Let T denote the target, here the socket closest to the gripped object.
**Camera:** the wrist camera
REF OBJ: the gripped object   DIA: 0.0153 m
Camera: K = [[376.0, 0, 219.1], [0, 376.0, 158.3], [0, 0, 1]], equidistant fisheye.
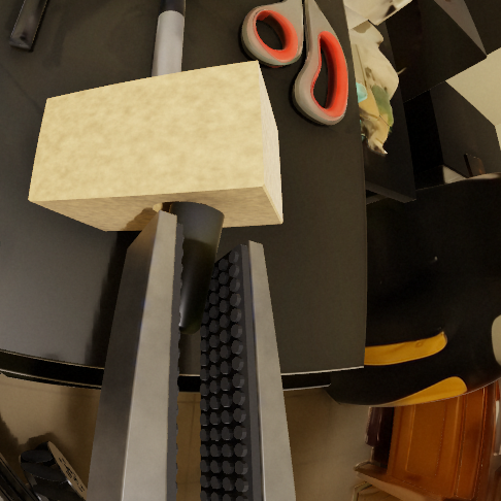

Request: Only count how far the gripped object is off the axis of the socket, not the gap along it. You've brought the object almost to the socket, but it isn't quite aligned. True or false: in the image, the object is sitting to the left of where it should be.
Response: False
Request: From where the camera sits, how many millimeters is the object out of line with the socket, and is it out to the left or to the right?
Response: 4 mm, to the right
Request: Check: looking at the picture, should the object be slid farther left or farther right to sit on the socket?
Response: Farther left
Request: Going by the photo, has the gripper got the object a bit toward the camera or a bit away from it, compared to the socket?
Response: A bit toward the camera, 6 mm.
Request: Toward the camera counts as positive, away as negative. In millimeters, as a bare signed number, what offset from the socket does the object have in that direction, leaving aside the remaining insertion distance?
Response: 6
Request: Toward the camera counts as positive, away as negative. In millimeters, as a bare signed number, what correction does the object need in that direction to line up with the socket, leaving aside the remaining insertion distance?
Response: -6
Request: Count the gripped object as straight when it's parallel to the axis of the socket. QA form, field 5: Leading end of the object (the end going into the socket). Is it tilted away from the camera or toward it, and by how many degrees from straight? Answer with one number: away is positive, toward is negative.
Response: 4°
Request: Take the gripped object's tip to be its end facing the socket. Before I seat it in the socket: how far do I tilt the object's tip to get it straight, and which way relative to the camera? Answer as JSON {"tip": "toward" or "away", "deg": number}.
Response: {"tip": "toward", "deg": 4}
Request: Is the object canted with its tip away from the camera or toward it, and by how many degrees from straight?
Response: Tip away from the camera, 4°
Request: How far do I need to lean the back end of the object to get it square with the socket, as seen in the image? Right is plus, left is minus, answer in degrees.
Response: 11°
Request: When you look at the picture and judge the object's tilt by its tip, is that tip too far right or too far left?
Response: The tip is too far right.
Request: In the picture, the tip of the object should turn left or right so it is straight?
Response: left
